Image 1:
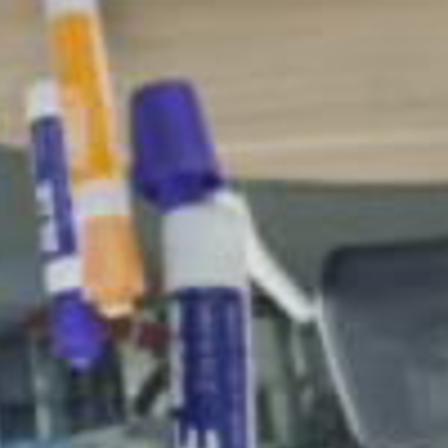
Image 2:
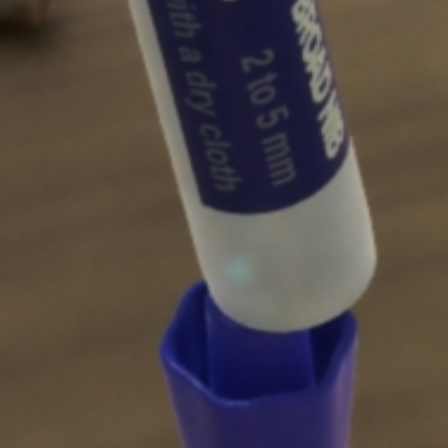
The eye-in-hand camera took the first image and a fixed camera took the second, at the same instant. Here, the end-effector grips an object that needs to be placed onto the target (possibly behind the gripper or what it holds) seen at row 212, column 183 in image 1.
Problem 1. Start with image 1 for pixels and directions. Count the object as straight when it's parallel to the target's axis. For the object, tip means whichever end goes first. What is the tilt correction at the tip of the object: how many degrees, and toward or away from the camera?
2° toward the camera

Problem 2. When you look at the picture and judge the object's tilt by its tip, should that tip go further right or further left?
The tip should go further left.

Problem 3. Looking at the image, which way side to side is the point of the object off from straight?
Right

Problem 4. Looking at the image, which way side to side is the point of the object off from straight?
Right

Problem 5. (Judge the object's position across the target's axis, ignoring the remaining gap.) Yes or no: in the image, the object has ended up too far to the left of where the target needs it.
No

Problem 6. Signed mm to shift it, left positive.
4.1 mm

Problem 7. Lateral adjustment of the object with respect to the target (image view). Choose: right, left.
Left
